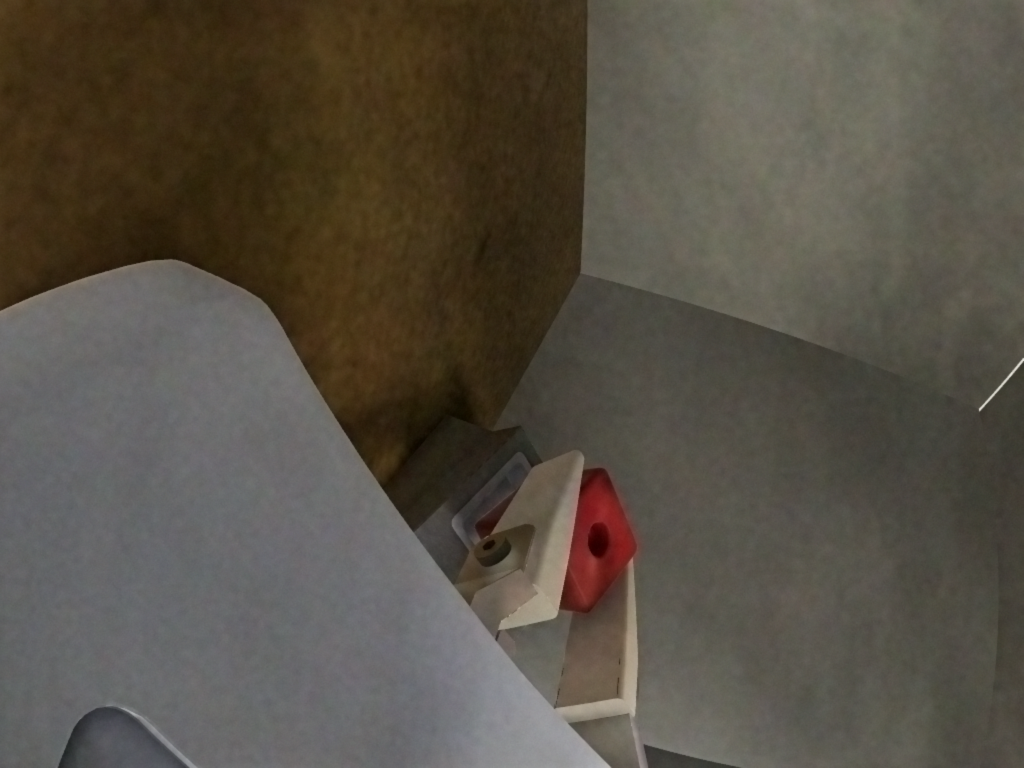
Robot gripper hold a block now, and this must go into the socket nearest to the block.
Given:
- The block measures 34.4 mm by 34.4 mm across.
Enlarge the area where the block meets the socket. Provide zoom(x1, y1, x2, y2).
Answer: zoom(310, 370, 640, 700)
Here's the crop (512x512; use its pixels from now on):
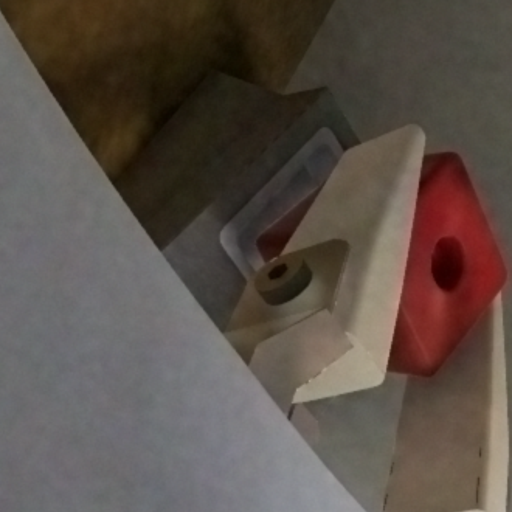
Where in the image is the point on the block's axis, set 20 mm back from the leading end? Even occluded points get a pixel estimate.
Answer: [395, 262]
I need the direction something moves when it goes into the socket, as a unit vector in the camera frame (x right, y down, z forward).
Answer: [-0.66, 0.21, 0.72]
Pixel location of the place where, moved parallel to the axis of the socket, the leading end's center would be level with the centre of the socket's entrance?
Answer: [290, 258]
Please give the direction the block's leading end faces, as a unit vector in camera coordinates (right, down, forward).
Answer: [-0.67, 0.21, 0.71]
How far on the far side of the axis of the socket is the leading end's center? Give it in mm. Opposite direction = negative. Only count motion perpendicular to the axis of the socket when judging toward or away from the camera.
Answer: -9.6
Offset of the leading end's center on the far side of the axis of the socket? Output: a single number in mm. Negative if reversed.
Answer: -9.6
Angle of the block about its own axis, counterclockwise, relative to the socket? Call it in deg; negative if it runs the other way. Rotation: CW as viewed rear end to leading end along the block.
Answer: -8
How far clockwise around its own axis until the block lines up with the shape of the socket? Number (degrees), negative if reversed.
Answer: -8
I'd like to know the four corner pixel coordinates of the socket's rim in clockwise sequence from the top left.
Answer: [325, 139], [393, 249], [314, 351], [231, 237]
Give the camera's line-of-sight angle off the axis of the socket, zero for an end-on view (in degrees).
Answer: 42
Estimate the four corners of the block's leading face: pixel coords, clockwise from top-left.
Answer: [248, 239], [344, 160], [398, 275], [314, 362]
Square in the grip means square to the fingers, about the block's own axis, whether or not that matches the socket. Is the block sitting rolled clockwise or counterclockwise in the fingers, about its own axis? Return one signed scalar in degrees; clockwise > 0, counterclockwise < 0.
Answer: 8
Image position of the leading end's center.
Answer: [330, 260]
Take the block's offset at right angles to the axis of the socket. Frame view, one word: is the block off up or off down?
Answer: down
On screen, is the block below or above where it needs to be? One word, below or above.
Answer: below
